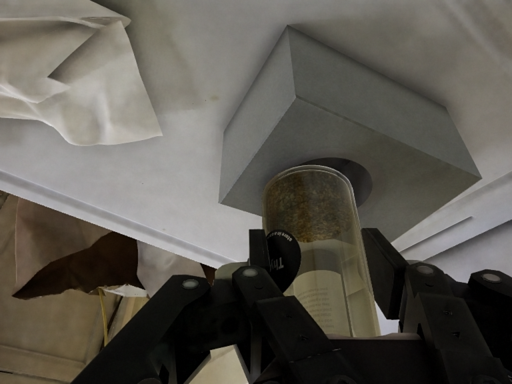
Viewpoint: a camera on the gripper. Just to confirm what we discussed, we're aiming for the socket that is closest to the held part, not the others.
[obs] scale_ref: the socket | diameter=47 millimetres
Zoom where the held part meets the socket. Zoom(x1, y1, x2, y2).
zoom(160, 84, 460, 384)
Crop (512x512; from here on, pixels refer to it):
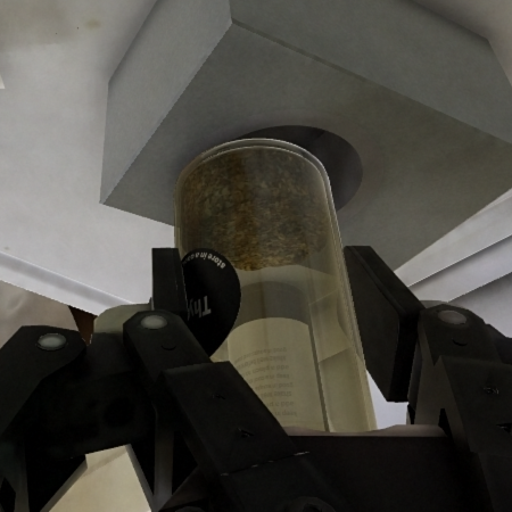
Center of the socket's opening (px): (279, 183)
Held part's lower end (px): (249, 179)
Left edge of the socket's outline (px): (199, 193)
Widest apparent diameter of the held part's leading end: 142 px
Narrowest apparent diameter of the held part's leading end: 83 px
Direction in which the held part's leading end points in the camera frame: [-0.01, -0.81, 0.59]
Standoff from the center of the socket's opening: 2 mm
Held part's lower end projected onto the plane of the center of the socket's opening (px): (248, 175)
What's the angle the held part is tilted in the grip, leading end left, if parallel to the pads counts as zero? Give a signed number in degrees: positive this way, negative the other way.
-1
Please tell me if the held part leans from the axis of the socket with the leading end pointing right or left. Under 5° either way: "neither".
neither
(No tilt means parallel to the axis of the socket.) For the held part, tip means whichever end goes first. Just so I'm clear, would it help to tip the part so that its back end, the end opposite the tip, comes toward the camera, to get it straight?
Yes
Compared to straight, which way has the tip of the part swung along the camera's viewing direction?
Toward the camera
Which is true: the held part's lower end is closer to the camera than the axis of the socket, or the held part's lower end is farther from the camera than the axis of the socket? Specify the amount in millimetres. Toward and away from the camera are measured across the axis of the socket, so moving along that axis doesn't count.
Closer, 5 mm
